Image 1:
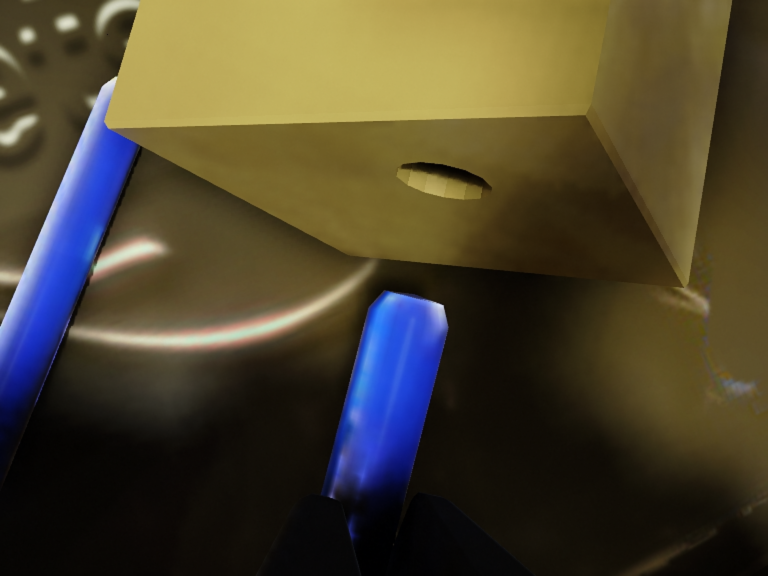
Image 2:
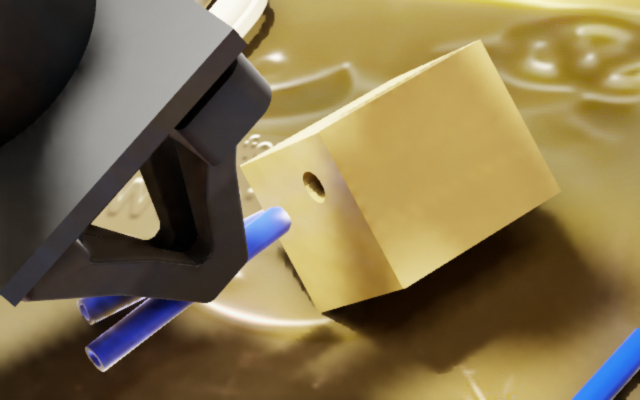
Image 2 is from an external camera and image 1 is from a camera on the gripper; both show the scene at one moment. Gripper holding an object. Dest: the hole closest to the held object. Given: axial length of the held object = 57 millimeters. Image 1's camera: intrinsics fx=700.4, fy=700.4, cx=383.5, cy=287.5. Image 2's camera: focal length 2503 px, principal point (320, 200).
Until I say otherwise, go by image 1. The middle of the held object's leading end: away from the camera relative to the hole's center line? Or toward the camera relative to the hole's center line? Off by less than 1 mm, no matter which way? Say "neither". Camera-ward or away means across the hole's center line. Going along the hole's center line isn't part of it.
Away

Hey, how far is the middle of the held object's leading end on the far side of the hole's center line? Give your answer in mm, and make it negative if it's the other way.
3
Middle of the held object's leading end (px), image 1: (414, 294)
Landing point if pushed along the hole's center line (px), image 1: (437, 191)
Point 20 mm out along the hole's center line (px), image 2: (247, 226)

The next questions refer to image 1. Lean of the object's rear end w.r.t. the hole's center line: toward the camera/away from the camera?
Away

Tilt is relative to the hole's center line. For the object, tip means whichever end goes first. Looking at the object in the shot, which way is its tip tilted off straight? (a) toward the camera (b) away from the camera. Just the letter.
a
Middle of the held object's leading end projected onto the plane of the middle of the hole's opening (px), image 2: (315, 197)
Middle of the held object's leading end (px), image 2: (285, 214)
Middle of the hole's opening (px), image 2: (314, 187)
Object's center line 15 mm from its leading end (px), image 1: (371, 467)
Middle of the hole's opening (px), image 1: (443, 181)

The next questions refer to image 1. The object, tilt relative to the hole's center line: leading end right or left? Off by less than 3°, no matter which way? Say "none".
none
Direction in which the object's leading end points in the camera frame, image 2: [0.74, -0.57, 0.36]
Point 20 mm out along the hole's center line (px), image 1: (390, 424)

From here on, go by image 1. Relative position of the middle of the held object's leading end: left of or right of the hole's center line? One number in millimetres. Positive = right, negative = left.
0
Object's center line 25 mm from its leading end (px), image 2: (202, 277)

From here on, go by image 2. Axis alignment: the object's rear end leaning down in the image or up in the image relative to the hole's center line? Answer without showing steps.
Down

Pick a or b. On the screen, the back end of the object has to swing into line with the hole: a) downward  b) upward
b

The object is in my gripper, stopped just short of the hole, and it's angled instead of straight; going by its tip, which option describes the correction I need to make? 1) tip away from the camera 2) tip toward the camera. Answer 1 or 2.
1
